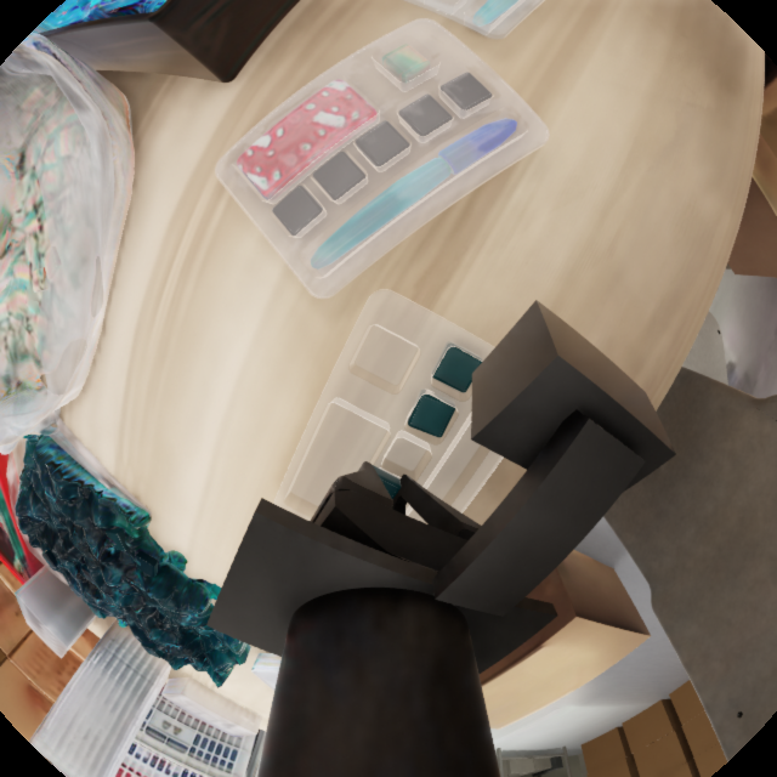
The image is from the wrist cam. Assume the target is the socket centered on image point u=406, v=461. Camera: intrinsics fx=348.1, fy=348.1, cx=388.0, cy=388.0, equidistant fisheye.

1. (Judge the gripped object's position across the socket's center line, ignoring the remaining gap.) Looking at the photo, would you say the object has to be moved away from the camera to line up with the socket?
No
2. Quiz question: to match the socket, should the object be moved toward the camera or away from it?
Toward it
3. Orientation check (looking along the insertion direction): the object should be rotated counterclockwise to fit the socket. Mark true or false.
True
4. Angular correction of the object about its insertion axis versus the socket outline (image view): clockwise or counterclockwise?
counterclockwise
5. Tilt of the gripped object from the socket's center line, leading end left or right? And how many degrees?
4° left
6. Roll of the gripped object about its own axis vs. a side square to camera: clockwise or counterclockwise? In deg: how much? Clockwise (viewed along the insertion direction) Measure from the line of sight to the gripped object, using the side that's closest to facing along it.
27° clockwise
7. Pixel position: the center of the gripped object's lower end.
[376, 483]
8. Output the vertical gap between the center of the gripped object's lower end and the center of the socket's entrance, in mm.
3.6
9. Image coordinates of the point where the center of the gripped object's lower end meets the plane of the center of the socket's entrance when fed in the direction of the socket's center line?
[377, 480]
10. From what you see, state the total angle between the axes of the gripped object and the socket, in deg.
4
